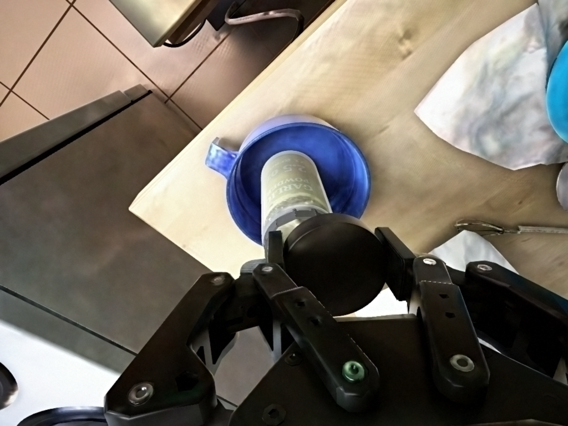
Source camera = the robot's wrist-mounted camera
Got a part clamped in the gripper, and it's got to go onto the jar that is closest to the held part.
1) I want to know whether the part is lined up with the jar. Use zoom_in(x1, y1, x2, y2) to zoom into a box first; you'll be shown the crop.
zoom_in(210, 180, 420, 390)
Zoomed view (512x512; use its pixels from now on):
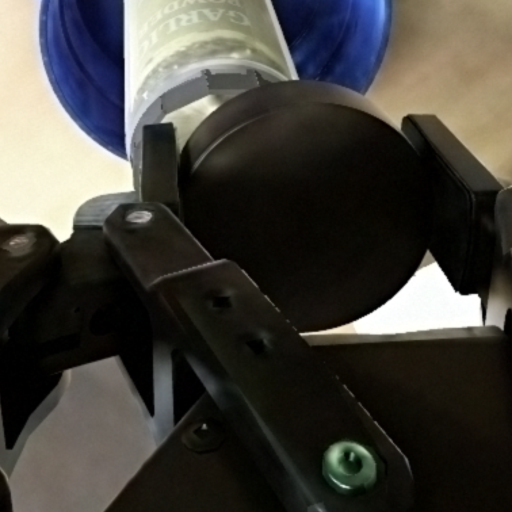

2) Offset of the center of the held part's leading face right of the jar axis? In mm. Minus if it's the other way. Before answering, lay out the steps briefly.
Leading end at [293, 193], jar at [226, 168]
Gap along the axis ≈ 24.0 mm
Pushed straight on, it lands at [273, 129]
Its miss has a component of 55.7 px right
Scale that way ≈ 4.15 px/mm
Offset = 55.7 / 4.15 = 13.4 mm
=> 13.4

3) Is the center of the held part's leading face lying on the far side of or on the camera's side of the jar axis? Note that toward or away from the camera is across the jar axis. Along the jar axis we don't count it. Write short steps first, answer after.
Leading end at [293, 193], jar at [226, 168]
Gap along the axis ≈ 24.0 mm
Pushed straight on, it lands at [273, 129]
Its miss has a component of 25.9 px towards the camera
Scale that way ≈ 3.33 px/mm
Offset = 25.9 / 3.33 = 7.8 mm
=> Camera's side

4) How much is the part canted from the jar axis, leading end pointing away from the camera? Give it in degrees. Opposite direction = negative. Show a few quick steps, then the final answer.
If it were straight, the part would be seen about 41° from end-on
It's seen about 30° from end-on
Its back end leans 41 - 30 = 11° towards the camera, so its leading end points away from the camera
=> 11

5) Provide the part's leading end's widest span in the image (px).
246 px

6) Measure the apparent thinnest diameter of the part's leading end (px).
214 px

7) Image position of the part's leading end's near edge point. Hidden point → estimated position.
[265, 81]

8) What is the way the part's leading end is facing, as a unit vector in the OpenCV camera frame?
[-0.06, -0.33, 0.94]

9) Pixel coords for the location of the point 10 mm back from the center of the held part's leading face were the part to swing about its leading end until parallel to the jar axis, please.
[304, 224]
